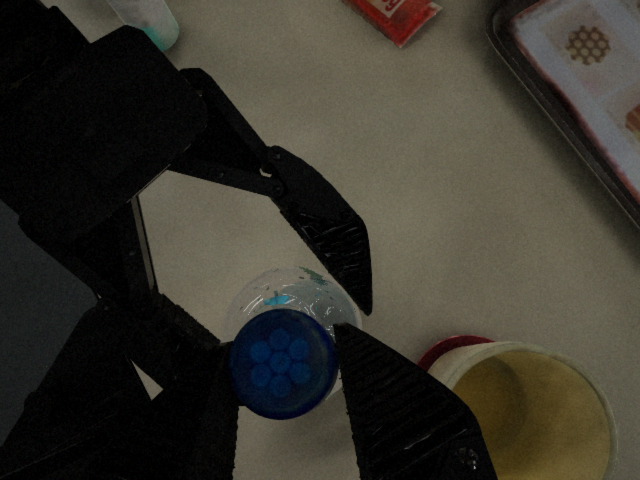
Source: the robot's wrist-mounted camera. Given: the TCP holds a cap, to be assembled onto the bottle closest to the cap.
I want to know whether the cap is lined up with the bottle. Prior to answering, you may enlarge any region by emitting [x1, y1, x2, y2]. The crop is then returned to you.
[210, 270, 400, 460]
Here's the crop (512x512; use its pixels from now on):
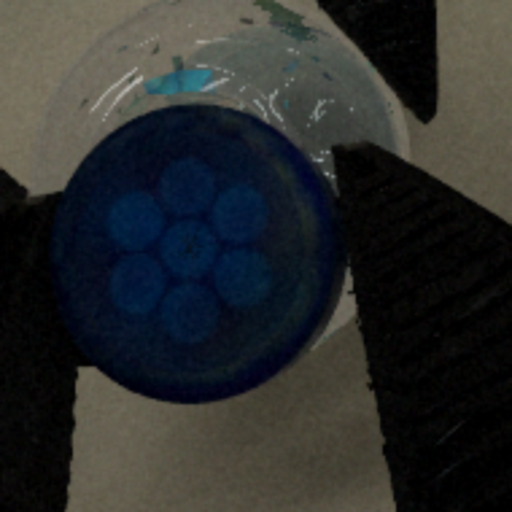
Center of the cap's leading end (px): (213, 250)
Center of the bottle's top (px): (177, 190)
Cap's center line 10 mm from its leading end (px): (199, 249)
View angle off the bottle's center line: 10°
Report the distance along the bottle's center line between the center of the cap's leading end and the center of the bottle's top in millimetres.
Unclear when looking along the axis: about 9 to 26 mm. A look from the side would settle it.
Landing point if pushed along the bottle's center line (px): (228, 239)
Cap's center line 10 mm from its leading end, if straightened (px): (200, 259)
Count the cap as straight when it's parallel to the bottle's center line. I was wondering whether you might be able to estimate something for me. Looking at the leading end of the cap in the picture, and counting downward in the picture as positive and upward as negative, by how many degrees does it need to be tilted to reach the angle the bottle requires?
-6°
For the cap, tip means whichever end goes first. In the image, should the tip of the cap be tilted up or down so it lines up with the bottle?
up
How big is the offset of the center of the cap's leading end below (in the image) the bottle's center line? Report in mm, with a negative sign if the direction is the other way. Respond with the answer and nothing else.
6.2
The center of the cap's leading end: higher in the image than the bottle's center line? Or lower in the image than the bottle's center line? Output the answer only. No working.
Lower
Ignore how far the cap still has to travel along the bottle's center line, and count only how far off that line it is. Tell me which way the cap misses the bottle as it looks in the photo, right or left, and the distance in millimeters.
Right, 6.7 millimeters
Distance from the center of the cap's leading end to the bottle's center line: 9.1 mm
